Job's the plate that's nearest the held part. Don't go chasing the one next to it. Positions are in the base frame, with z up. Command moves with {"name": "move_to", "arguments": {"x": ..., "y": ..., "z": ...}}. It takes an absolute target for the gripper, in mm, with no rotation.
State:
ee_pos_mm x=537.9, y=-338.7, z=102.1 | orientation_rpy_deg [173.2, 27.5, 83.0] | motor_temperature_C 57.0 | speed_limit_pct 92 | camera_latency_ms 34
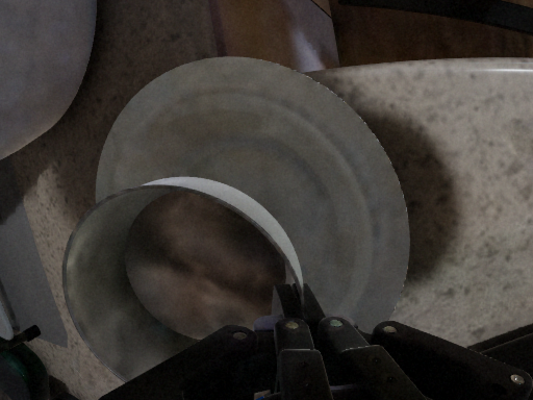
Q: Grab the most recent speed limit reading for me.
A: 92%
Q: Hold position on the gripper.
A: {"name": "move_to", "arguments": {"x": 537.9, "y": -338.7, "z": 102.1}}
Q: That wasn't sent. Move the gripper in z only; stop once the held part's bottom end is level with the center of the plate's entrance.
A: {"name": "move_to", "arguments": {"x": 537.9, "y": -338.7, "z": 41.8}}
